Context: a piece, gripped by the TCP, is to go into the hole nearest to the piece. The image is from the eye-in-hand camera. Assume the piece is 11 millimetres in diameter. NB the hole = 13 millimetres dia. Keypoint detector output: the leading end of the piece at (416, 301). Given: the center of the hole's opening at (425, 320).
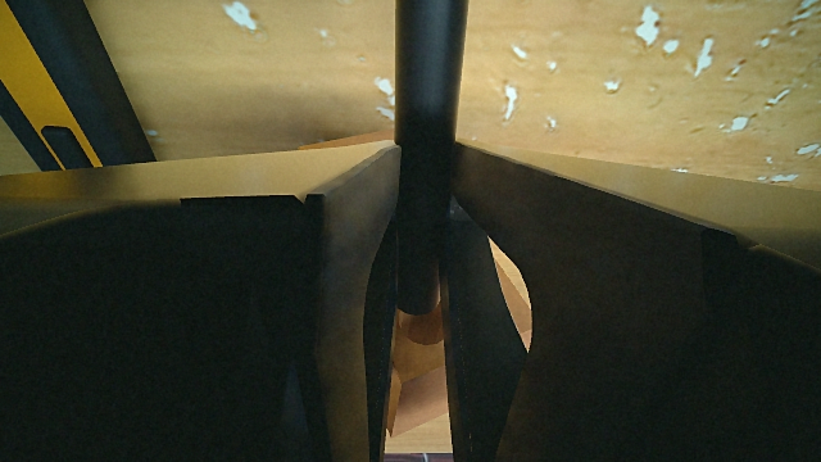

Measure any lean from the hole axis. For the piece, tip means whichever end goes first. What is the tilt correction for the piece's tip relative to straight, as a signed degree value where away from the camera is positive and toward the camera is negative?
+12°
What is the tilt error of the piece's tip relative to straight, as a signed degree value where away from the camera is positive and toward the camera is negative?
-12°
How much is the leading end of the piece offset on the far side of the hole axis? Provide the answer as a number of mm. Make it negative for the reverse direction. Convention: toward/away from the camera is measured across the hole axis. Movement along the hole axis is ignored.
1.3
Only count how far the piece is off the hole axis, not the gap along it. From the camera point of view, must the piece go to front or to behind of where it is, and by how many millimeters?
To front, 1.3 mm
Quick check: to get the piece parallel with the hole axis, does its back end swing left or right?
Right
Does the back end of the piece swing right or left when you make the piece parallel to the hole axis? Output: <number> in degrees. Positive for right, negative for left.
6
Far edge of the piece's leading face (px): (420, 285)
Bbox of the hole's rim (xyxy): [399, 298, 451, 345]
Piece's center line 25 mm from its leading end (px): (420, 212)
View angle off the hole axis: 30°
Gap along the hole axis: 5.4 mm
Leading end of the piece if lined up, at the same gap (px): (428, 309)
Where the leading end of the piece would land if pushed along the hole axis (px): (413, 313)
